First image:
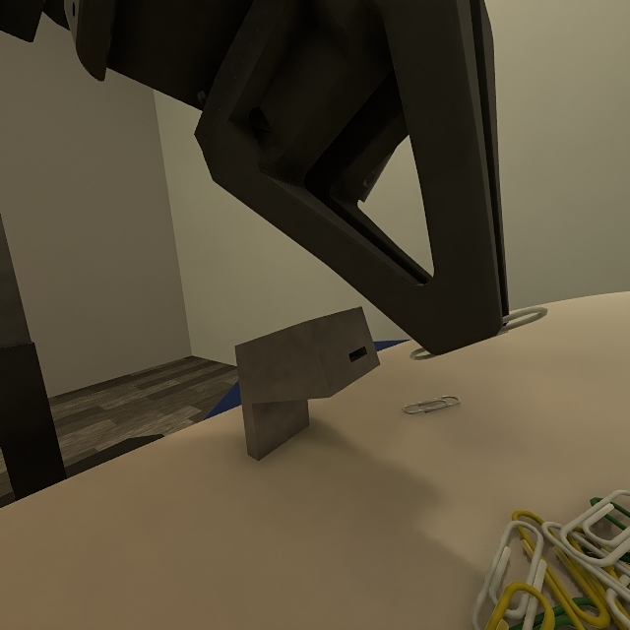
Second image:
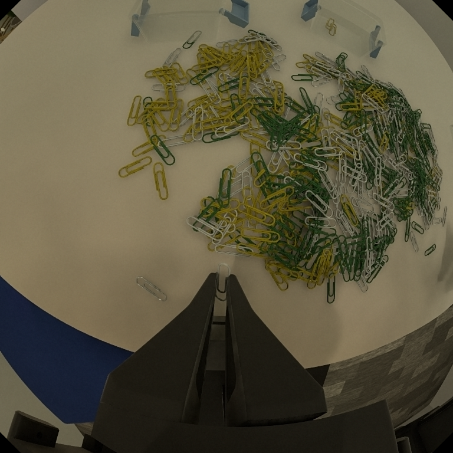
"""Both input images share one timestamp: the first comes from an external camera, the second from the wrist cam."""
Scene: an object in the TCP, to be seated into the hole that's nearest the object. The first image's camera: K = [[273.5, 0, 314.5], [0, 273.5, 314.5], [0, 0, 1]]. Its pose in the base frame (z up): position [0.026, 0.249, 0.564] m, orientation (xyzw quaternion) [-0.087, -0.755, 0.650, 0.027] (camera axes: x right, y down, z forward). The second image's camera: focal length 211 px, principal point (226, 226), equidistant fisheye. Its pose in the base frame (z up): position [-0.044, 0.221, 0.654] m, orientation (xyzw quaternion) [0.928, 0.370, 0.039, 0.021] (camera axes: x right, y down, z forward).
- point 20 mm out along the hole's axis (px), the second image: (219, 299)
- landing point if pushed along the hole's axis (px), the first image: (360, 366)
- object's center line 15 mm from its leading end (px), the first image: (471, 337)
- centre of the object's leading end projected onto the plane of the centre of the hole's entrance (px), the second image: (219, 318)
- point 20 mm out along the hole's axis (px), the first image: (423, 341)
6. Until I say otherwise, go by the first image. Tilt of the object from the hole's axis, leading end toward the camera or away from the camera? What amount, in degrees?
1.3° away
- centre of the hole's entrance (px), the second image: (217, 323)
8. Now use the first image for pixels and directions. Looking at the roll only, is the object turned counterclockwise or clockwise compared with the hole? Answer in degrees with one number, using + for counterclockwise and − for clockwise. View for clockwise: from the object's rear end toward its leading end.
-24.9
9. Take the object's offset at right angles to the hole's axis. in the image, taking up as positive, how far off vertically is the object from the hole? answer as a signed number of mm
-3.8 mm
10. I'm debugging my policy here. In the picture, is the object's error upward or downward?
Downward
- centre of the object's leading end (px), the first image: (411, 358)
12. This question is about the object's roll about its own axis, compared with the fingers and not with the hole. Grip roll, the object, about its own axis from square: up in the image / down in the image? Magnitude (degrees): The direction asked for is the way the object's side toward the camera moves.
21.5° up
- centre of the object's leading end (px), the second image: (220, 300)
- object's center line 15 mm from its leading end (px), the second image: (221, 282)
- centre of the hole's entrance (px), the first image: (358, 354)
